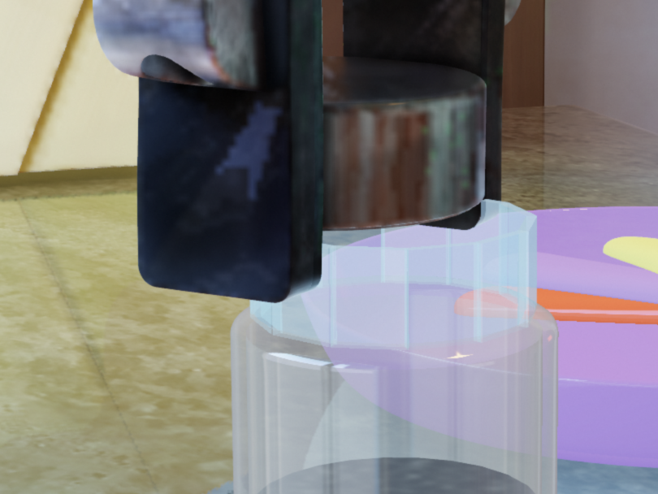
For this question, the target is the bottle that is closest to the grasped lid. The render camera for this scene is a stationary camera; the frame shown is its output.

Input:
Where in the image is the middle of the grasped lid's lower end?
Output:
(318,196)

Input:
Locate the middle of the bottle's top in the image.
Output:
(393,219)

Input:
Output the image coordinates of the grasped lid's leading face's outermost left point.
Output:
(150,195)

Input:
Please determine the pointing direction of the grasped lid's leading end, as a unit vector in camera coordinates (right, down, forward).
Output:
[-0.01, 0.98, 0.20]

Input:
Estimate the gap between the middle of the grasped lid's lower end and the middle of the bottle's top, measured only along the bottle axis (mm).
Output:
2.7

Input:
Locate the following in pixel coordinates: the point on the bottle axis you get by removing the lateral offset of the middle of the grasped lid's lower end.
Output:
(393,198)

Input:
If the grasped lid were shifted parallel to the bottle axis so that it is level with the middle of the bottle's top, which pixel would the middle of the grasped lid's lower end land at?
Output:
(318,217)

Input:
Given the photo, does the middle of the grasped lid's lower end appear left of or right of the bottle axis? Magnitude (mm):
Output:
9.7 mm left

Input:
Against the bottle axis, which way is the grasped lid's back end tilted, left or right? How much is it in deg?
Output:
1 deg right
